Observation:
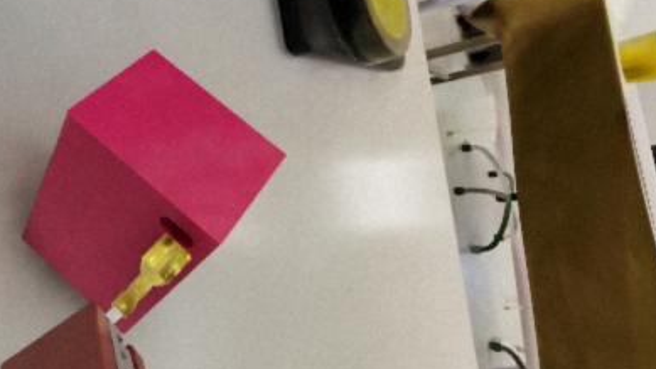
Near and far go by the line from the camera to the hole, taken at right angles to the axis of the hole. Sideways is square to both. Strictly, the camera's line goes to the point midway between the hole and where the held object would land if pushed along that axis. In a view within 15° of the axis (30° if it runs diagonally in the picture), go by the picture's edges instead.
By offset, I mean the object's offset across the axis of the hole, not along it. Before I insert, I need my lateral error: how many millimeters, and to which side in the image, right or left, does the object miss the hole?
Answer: 2.0 mm, right

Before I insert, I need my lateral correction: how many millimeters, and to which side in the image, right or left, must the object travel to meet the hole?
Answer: 2.0 mm, left

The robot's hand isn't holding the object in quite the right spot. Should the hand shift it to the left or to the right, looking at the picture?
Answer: It should shift it to the left.

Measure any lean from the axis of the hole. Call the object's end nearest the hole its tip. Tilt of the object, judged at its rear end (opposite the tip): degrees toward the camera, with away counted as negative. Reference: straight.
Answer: -10°
